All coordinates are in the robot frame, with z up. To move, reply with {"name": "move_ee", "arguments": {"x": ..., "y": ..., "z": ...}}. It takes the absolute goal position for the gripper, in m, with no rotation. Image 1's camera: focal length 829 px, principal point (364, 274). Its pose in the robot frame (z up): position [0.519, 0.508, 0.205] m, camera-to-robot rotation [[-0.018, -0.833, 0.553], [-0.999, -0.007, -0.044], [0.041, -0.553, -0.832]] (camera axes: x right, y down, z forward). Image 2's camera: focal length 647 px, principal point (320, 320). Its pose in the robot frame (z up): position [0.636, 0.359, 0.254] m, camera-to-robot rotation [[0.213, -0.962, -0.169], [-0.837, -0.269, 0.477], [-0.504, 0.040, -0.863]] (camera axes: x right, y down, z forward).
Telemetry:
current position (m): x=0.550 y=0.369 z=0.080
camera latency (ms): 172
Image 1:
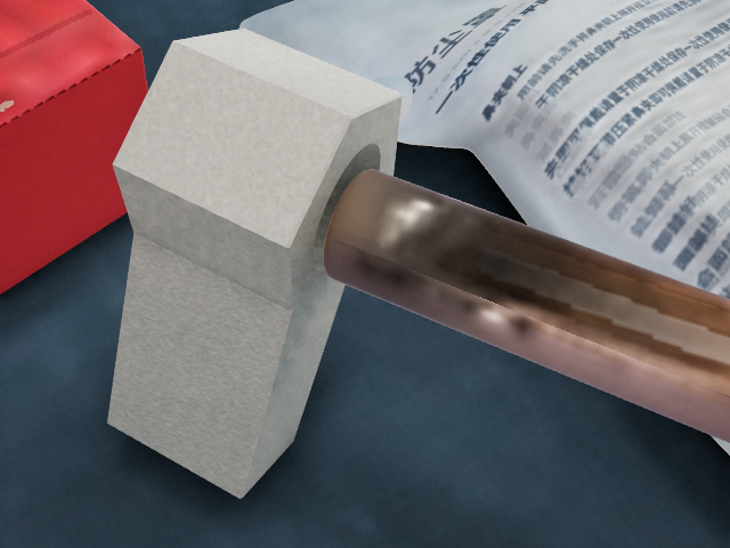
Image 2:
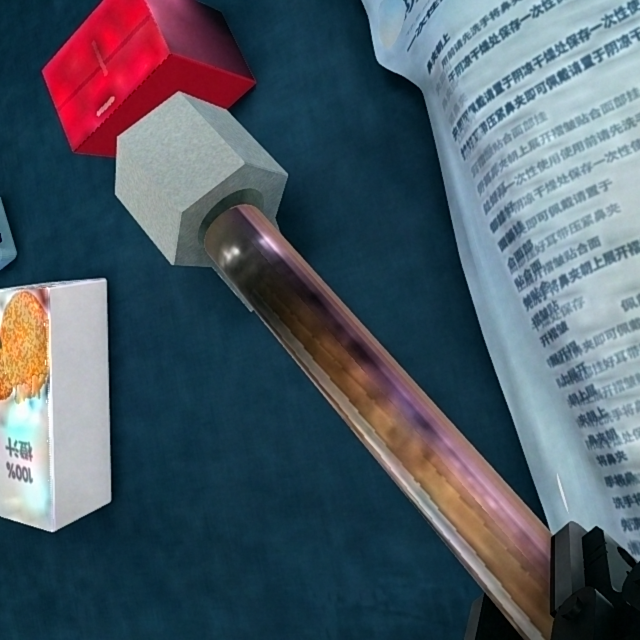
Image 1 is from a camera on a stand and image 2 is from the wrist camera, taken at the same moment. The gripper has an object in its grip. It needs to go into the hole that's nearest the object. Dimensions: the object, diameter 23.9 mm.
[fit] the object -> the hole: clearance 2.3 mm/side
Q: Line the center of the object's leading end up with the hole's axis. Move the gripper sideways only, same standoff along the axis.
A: {"name": "move_ee", "arguments": {"x": 0.552, "y": 0.368, "z": 0.081}}
